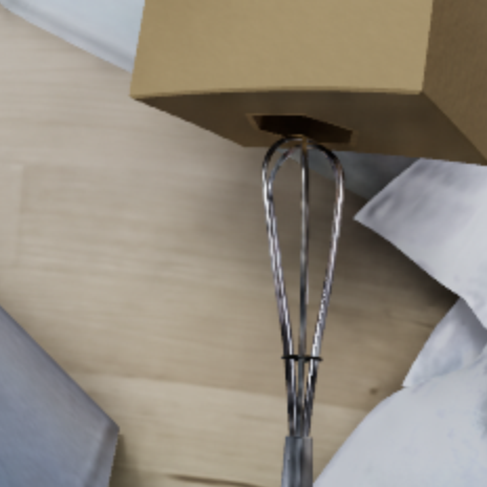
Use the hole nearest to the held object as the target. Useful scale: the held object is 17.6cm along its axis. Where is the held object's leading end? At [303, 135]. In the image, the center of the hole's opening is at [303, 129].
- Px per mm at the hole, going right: 4.9
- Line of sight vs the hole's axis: 75 deg
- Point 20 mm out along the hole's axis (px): [289, 219]
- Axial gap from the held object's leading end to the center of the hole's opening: 0.6 mm
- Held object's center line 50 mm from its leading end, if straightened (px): [267, 361]
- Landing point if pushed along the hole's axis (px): [304, 132]
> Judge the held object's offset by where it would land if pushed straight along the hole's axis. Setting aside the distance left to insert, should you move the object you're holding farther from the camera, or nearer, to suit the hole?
Nearer
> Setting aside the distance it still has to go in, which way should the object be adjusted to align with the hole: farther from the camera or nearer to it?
Nearer
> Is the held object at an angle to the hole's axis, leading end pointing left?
Yes
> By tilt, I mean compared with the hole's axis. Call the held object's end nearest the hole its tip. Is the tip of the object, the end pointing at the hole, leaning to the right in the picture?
No
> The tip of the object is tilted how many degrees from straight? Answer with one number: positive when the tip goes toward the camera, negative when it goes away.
-7°
